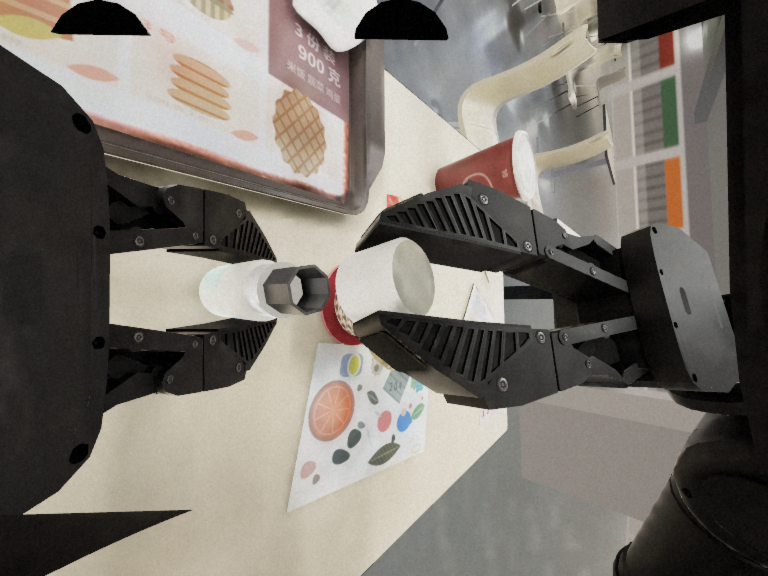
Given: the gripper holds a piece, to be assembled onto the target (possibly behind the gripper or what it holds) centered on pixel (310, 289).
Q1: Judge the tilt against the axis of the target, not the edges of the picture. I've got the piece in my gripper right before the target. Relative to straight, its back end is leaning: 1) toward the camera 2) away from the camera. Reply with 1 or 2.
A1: 2

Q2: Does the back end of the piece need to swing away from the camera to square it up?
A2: No

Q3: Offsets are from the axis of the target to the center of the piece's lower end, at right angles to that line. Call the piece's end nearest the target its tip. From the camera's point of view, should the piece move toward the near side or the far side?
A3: Toward the near side.

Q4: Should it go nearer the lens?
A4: Yes

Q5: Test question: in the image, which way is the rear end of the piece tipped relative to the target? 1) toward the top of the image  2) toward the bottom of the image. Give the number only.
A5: 1
